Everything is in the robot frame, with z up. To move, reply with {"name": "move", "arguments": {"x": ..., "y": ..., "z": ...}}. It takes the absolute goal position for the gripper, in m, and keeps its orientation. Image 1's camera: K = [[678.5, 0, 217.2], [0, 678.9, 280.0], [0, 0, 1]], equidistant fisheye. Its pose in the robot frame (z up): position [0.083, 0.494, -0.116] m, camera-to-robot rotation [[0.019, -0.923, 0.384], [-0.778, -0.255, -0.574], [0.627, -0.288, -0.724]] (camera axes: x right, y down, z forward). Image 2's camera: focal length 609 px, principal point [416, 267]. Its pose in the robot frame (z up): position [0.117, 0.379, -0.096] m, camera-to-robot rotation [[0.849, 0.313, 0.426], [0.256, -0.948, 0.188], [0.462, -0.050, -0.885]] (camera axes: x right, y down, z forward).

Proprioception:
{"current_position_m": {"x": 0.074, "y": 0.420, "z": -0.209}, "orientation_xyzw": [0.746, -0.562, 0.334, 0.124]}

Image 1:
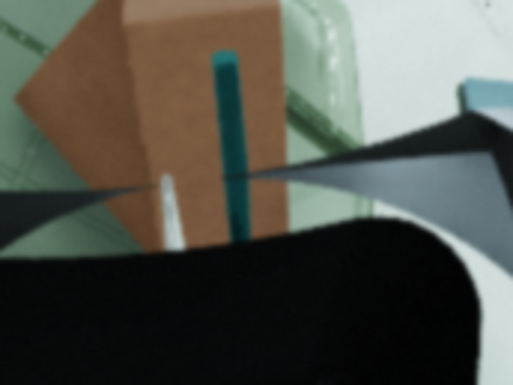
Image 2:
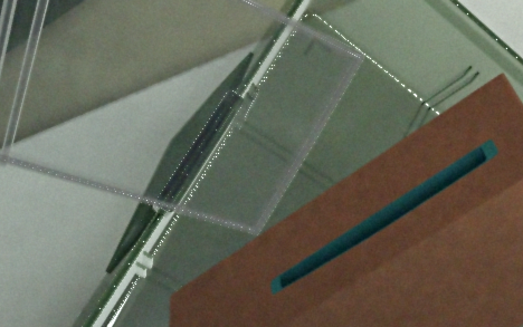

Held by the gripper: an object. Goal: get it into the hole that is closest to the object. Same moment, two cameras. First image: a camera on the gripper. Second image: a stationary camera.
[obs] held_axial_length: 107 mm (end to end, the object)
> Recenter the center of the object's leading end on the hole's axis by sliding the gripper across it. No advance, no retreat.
{"name": "move", "arguments": {"x": 0.079, "y": 0.413, "z": -0.196}}
